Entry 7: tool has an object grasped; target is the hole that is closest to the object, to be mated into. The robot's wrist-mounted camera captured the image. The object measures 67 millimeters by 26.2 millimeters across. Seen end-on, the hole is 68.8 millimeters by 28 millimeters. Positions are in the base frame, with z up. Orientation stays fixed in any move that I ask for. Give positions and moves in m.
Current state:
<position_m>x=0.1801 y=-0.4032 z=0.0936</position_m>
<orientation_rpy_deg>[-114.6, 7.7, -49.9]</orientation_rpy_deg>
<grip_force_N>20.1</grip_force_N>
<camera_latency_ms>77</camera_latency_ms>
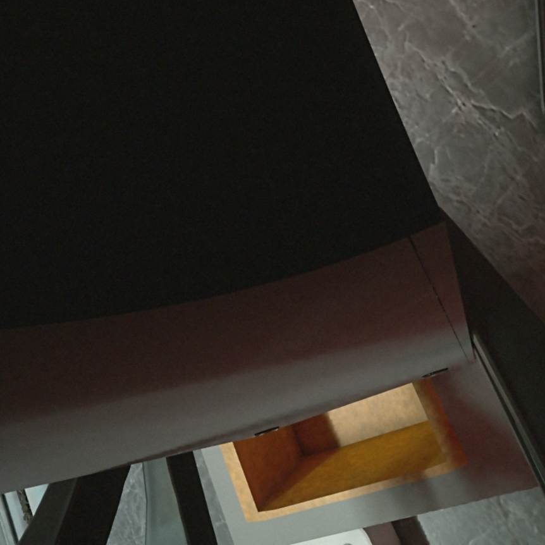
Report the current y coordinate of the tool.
-0.4032
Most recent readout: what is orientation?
[-114.6, 7.7, -49.9]
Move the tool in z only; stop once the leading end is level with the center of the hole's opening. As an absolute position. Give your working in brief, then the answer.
Now at x=0.1801 y=-0.4032 z=0.0936
Move by x=0.0000 y=0.0000 z=-0.0104
x: 0.1801 + 0.0000 = 0.1801
y: -0.4032 + 0.0000 = -0.4032
z: 0.0936 - 0.0104 = 0.0832
Final answer: x=0.1801 y=-0.4032 z=0.0832
